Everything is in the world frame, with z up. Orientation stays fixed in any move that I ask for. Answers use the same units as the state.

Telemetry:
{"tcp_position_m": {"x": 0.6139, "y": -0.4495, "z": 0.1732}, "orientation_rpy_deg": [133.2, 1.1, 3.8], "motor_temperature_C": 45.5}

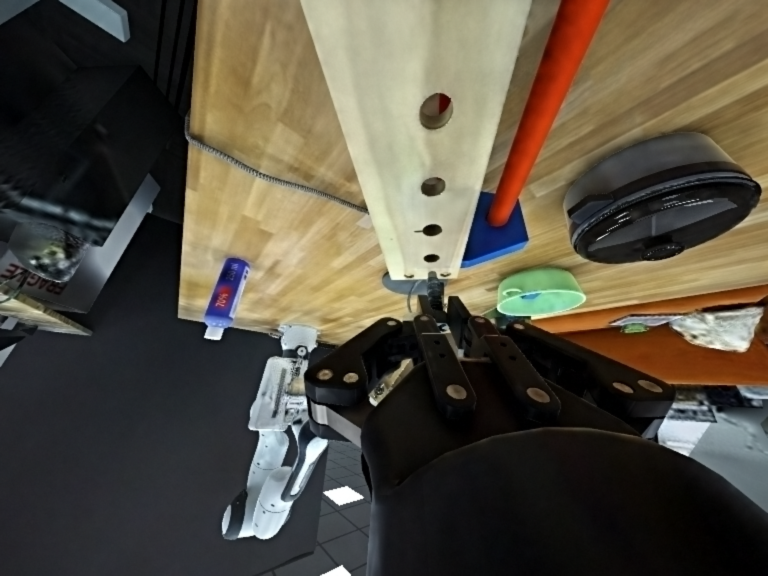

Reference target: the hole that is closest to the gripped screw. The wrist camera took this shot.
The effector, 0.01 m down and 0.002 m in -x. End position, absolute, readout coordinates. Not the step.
{"x": 0.6119, "y": -0.4495, "z": 0.1632}
